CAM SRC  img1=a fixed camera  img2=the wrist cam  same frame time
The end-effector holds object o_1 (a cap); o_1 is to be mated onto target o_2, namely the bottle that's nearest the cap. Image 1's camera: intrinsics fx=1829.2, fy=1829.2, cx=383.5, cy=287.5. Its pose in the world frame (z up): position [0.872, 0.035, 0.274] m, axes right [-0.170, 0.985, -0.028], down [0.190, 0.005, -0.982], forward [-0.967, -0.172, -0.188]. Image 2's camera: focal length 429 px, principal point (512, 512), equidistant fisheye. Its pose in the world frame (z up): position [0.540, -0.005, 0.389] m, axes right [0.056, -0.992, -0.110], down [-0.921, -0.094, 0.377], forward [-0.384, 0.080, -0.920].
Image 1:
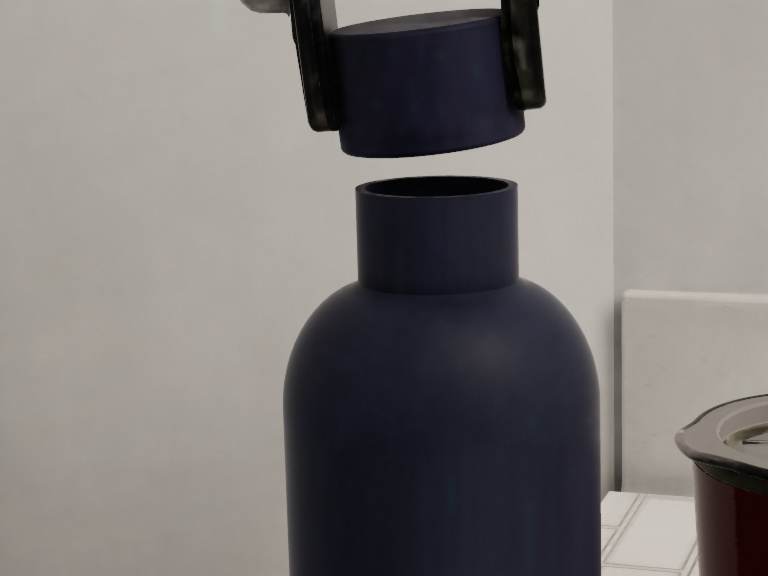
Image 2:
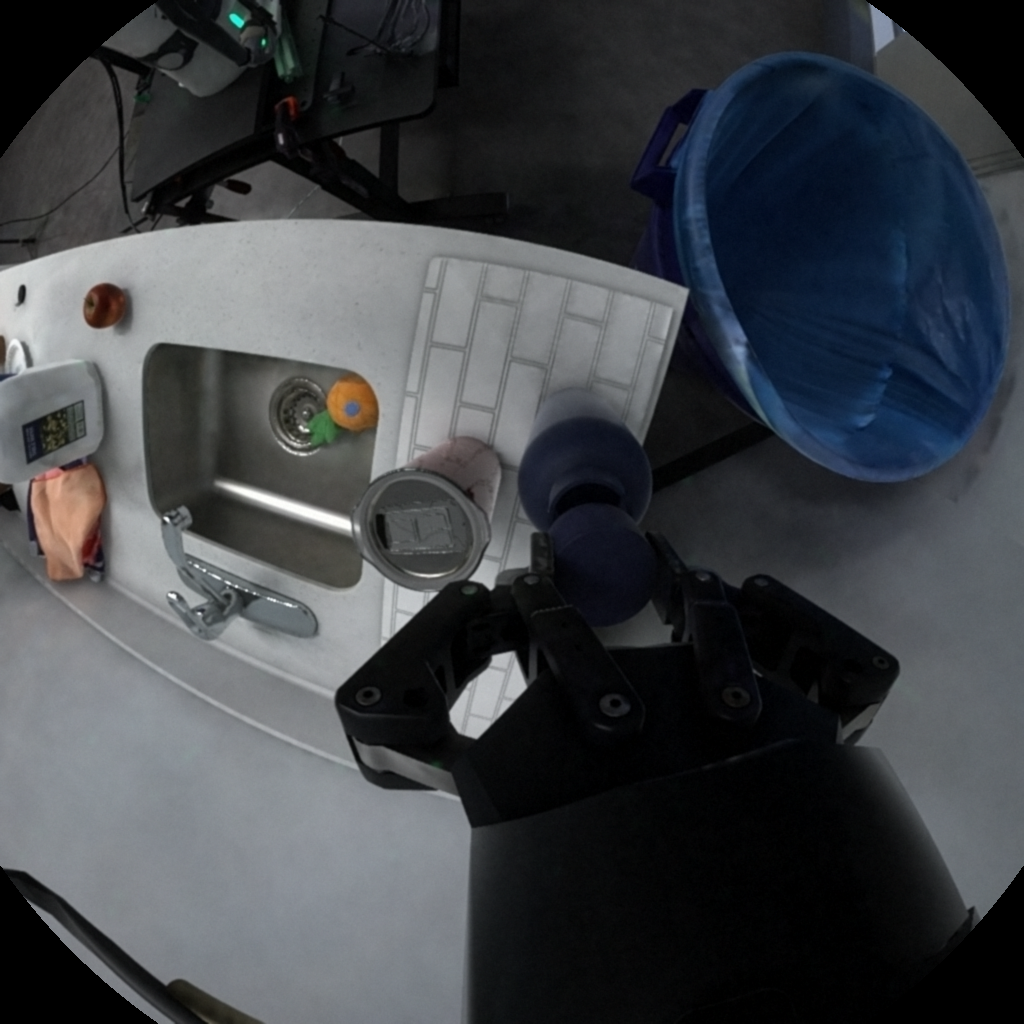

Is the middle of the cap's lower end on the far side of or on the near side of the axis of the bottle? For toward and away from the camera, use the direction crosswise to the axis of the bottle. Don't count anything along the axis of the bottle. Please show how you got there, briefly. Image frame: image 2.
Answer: Image 2: leading end at (592, 550), bottle at (590, 519)
Image 1: leading end at (433, 141), bottle at (436, 186)
Let g be the gap along the axis, d the offset away from image 2's camera, and s the offset to the right in image 2
s ≈ -0.7 mm
In image 2 it looks 13.0 mm out along the axis: 0.4 g + 0.92 d = 13.0
In image 1 it looks 10.3 mm out along the axis: 0.99 g + 0.13 d - 0.01 s = 10.3
Solving: g = 9.1 mm, d = 10.2 mm
=> far side
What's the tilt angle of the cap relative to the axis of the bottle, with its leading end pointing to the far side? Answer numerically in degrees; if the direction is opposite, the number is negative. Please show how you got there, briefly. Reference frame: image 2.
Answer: If it were straight, the cap would be seen about 27° from end-on
It's seen about 26° from end-on
Its tail end leans 27 - 26 = 1° to the near side, so its leading end points to the far side
=> 1
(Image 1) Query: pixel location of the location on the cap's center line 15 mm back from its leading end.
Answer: (425, 76)
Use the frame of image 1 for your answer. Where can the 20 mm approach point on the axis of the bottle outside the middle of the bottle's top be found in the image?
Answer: (434, 96)
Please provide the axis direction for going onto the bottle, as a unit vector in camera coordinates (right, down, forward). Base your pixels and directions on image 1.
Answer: [0.03, 0.98, 0.19]
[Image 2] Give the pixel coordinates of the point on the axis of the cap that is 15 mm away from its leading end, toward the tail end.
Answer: (598, 566)
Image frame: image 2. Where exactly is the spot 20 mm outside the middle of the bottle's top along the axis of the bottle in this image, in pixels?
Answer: (593, 539)
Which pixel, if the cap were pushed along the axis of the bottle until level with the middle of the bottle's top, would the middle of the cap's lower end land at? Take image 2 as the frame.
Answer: (591, 540)
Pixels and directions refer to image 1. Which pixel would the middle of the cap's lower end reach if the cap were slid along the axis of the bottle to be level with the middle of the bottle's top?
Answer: (434, 180)
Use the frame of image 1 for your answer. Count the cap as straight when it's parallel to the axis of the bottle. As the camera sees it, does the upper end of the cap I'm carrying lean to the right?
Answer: No
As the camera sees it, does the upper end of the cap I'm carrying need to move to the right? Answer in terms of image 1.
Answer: Yes
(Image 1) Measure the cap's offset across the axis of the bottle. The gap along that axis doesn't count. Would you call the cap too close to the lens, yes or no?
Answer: No
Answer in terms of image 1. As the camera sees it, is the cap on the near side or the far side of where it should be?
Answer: the far side
